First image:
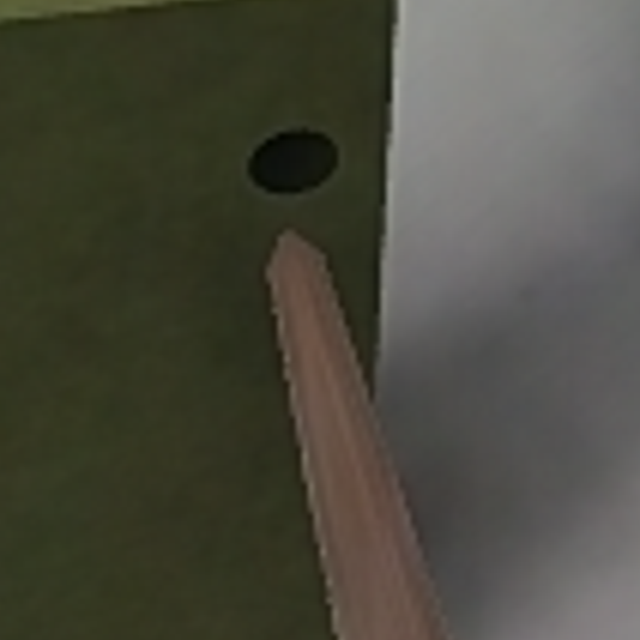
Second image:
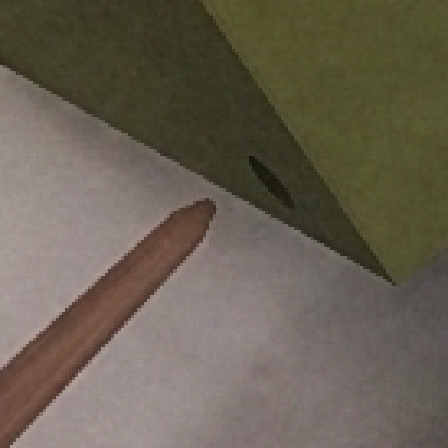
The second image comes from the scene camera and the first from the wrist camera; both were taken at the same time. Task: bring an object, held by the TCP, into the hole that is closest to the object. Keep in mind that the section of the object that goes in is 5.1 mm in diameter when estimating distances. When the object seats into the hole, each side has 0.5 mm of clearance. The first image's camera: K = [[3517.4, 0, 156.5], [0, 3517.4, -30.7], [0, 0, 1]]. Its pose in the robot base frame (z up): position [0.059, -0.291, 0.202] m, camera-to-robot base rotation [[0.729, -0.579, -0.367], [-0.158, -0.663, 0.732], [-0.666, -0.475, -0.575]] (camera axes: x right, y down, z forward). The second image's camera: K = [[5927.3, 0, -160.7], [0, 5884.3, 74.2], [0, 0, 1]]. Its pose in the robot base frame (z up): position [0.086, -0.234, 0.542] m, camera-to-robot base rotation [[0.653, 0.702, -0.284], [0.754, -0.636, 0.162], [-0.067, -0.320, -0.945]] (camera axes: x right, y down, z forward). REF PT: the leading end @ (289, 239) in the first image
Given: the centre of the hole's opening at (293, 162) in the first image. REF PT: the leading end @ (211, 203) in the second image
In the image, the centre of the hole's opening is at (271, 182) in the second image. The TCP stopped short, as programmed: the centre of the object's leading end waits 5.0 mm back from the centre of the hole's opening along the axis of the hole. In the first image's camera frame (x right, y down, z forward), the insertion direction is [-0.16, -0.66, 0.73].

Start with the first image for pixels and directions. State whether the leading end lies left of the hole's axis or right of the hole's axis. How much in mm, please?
left, 1.6 mm
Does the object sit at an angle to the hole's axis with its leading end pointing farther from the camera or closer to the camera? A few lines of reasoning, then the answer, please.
Leading end at (289, 239)
30 mm back along its center line: (363, 528)
If it were straight, that would be at (382, 601)
The difference has a component of 66.2 px closer to the camera
At about 10.32 px/mm, that's 66.2 / 10.32 = 6.4 mm
Its back end leans asin(6.4 / 30) = 12° that way, so its leading end points farther from the camera
Answer: farther
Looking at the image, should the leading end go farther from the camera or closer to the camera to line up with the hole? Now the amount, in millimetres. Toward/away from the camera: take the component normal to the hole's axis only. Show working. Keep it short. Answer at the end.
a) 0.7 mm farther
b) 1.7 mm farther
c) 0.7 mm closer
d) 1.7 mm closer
The first image: leading end at (289, 239), hole at (293, 162)
The second image: leading end at (211, 203), hole at (271, 182)
Let g be the gap along the axis, d the offset away from the first image's camera, and s the offset to the right in the first image
s ≈ -1.6 mm
In the first image it looks 4.8 mm out along the axis: 0.73 g + 0.69 d = 4.8
In the second image it looks 5.1 mm out along the axis: 0.98 g + 0.19 d + 0.06 s = 5.1
Solving: g = 5.0 mm, d = 1.7 mm
Answer: d
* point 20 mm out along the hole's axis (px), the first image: (353, 387)
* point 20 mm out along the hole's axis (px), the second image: (97, 331)
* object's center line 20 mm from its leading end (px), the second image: (56, 355)
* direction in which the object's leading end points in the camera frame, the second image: [0.68, -0.64, 0.36]
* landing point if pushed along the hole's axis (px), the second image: (254, 166)
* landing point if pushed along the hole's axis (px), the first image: (275, 186)
